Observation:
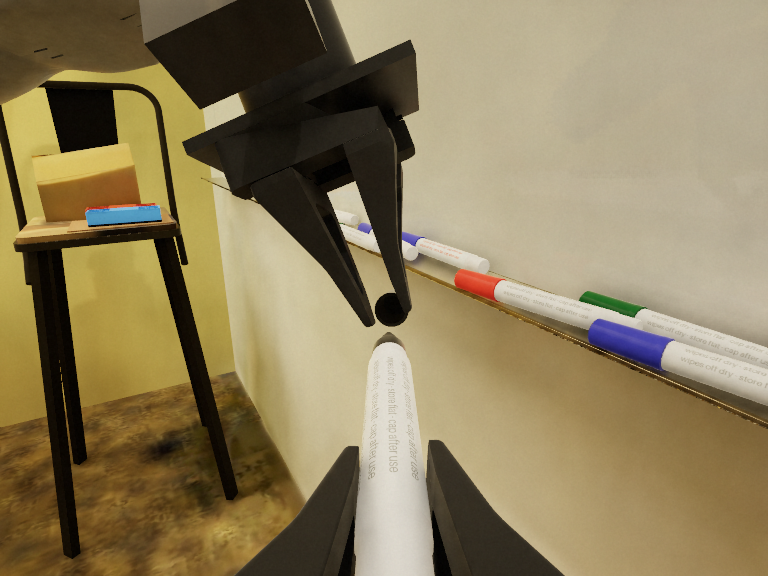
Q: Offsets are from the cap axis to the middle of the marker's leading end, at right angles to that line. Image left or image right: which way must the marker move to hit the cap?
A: Image left

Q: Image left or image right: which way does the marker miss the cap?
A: Image right

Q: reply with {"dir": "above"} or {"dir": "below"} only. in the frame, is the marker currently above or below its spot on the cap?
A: {"dir": "below"}

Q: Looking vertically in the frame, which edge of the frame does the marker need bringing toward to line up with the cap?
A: The top edge

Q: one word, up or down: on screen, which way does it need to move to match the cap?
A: up

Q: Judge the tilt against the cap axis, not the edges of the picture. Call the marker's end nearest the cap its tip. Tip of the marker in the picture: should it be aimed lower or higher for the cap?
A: lower

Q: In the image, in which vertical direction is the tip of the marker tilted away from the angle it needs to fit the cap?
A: Up

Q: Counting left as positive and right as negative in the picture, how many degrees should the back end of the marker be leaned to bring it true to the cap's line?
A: 4°

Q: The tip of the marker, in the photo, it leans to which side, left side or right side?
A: left

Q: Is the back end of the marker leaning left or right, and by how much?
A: Right, 4°
